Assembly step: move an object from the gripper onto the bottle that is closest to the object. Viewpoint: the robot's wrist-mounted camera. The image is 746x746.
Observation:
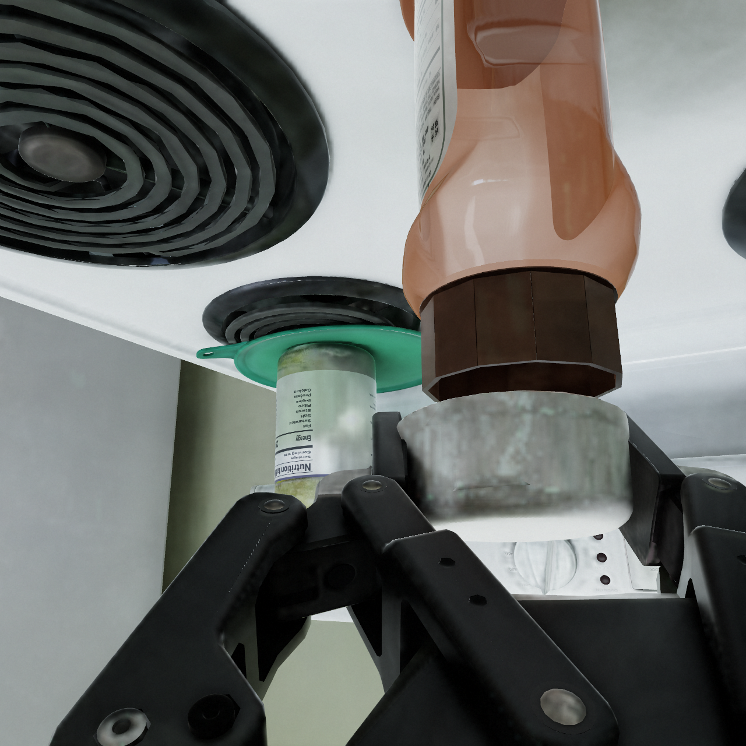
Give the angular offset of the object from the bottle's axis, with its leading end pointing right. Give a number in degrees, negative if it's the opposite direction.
-1.1
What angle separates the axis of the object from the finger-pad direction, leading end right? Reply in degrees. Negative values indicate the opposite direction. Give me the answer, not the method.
0.8
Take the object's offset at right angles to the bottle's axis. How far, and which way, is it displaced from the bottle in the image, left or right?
3.6 mm left
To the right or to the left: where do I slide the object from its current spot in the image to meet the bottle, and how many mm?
To the right, 3.6 mm
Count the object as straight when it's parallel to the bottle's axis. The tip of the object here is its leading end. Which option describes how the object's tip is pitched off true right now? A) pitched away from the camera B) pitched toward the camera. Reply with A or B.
A
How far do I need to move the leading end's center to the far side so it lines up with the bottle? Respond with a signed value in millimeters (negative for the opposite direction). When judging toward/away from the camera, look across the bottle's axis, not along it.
-0.1
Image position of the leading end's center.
(507, 428)
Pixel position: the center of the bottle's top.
(520, 389)
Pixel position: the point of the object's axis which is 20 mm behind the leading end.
(513, 512)
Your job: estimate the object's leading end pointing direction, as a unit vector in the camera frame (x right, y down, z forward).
[0.01, -0.93, 0.37]
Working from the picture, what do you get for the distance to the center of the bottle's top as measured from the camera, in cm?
15.9 cm
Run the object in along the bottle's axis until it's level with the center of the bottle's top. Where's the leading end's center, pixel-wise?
(505, 390)
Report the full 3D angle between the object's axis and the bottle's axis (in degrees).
5.9 deg
